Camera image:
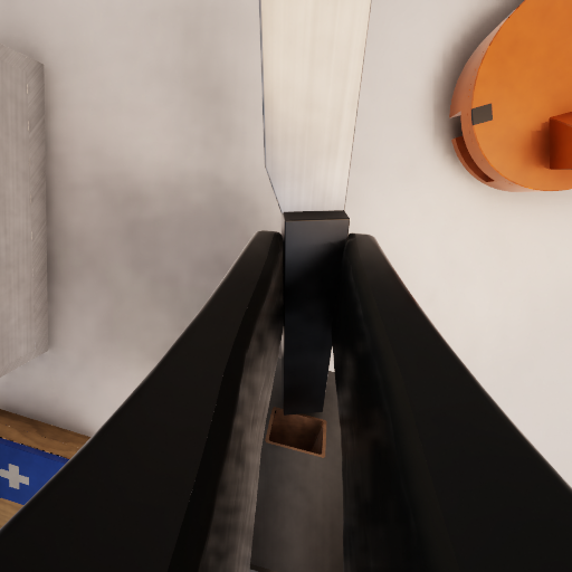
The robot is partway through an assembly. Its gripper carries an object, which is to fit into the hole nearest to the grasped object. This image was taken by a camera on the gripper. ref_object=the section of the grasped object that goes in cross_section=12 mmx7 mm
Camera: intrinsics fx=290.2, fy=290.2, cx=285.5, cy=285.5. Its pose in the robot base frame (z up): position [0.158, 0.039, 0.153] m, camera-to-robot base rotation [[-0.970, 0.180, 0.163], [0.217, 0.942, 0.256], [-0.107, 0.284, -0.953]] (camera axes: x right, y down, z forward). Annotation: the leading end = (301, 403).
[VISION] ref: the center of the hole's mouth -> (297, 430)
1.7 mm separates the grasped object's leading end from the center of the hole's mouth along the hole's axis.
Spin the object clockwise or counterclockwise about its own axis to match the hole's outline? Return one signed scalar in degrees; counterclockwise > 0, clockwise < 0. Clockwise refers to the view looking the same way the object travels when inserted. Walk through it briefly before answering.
Across its leading end, its midline runs from (282, 405) to (320, 402)
Matched to the hole, that would run from (282, 400) to (321, 406)
So it's rolled about 15° counterclockwise
Answer: -15
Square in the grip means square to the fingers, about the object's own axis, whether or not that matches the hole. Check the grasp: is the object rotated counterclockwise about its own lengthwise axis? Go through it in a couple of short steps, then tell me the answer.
Across its leading end, its midline runs from (282, 405) to (320, 402)
Square in the fingers, that would run from (282, 402) to (321, 405)
So it's rolled about 10° counterclockwise
Answer: yes
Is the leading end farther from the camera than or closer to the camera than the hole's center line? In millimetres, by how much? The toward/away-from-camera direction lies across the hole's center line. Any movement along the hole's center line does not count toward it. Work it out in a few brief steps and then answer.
Leading end at (301, 403), hole at (297, 430)
Gap along the axis ≈ 1.7 mm
Pushed straight in, it lands at (300, 406)
Its miss has a component of 23.1 px farther from the camera
Scale that way ≈ 2.93 px/mm
Offset = 23.1 / 2.93 = 7.9 mm
Answer: farther, 7.9 mm
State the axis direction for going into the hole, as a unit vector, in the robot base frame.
[0.41, 0.87, -0.26]
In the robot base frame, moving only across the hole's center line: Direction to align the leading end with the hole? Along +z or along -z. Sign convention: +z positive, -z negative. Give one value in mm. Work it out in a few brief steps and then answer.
Move right ≈ 1.4 mm, along [-0.87, 0.46, 0.18]
Move farther from the camera ≈ -7.9 mm, along [-0.27, -0.15, -0.95]
z: 1.4 × 0.18 + -7.9 × -0.95 = 7.8 mm
Answer: +7.8
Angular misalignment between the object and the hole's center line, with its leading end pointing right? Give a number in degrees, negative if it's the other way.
+9
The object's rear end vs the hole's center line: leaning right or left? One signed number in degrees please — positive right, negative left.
-9
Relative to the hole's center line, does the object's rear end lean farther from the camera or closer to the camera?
closer
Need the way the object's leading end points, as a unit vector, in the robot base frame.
[0.25, 0.91, -0.32]
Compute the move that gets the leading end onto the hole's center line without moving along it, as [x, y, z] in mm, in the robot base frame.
[0.9, 1.8, 7.8]
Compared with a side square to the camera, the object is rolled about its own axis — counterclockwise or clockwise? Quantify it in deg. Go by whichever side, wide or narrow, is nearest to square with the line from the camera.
counterclockwise, 11°
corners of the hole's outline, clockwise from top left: (275, 408), (323, 421), (321, 455), (268, 440)
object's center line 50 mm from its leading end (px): (310, 266)
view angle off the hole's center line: 33°
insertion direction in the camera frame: [-0.18, 0.83, 0.53]
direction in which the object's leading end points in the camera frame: [-0.01, 0.81, 0.58]
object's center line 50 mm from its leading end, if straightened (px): (349, 264)
